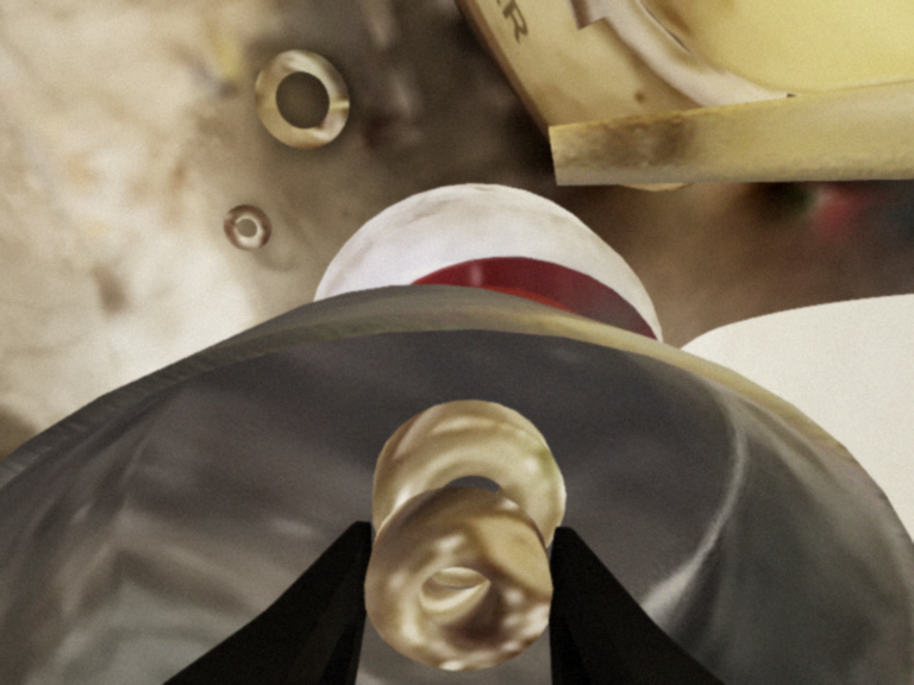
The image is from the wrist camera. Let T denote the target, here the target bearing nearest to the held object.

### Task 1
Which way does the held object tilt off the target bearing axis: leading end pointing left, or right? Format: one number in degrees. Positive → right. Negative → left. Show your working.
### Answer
Leading end at [459, 560]
10 mm back along its center line: [458, 599]
If it were straight, that would be at [465, 599]
The difference has a component of 7.6 px left
At about 5.61 px/mm, that's 7.6 / 5.61 = 1.4 mm
Its back end leans asin(1.4 / 10) = 8° that way, so its leading end points right
So: +8
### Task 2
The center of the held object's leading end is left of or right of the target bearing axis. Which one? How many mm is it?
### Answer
3.9 mm left
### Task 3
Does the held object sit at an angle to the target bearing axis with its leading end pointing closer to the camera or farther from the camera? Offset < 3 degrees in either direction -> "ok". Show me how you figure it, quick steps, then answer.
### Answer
Leading end at [459, 560]
10 mm back along its center line: [458, 599]
If it were straight, that would be at [465, 599]
The difference has a component of 1.0 px closer to the camera
At about 4.39 px/mm, that's 1.0 / 4.39 = 0.2 mm
Its back end leans asin(0.2 / 10) = 1° that way, so its leading end points farther from the camera
So: ok
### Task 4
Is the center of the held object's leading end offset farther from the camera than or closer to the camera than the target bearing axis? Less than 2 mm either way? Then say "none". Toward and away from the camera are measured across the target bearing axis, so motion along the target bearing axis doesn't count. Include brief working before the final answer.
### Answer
Leading end at [459, 560], target bearing at [470, 509]
Gap along the axis ≈ 8.5 mm
Pushed straight on, it lands at [455, 532]
Its miss has a component of 20.4 px farther from the camera
Scale that way ≈ 4.01 px/mm
Offset = 20.4 / 4.01 = 5.1 mm
So: Farther
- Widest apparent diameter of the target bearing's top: 195 px
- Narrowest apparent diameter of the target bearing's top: 162 px
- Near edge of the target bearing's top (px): [455, 423]
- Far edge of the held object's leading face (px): [472, 628]
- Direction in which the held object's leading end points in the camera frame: [0.04, -0.34, 0.94]
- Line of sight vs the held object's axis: 40 degrees
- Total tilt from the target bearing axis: 8 degrees
